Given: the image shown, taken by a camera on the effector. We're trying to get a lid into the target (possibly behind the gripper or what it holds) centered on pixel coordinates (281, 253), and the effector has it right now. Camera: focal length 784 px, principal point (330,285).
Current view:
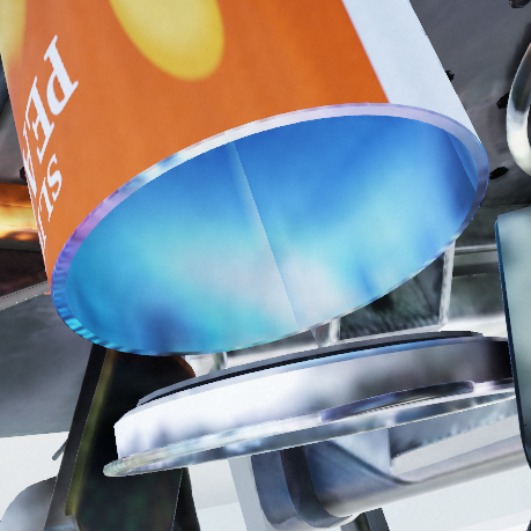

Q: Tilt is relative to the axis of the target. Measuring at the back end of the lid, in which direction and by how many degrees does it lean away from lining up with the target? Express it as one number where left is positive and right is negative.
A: +7°
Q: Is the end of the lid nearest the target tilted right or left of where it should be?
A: right
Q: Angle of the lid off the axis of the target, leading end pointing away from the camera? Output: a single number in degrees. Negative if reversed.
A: -11
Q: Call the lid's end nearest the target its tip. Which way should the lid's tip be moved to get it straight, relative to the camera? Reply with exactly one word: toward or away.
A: away
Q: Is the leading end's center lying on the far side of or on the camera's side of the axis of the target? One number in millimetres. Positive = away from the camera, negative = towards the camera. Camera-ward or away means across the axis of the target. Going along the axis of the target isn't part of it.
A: 12.2
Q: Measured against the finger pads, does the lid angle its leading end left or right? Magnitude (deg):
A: 1° left
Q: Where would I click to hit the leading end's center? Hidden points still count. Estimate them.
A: (313,374)
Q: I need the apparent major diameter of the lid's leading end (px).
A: 354
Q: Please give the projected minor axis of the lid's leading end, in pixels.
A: 41
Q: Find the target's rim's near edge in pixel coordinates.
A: (242,131)
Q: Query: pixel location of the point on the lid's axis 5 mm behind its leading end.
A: (319,406)
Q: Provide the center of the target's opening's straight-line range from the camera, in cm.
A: 11.4 cm
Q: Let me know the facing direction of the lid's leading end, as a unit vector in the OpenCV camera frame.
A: [-0.20, -0.96, 0.22]
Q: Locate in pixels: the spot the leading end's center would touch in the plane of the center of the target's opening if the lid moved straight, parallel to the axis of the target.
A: (284,288)
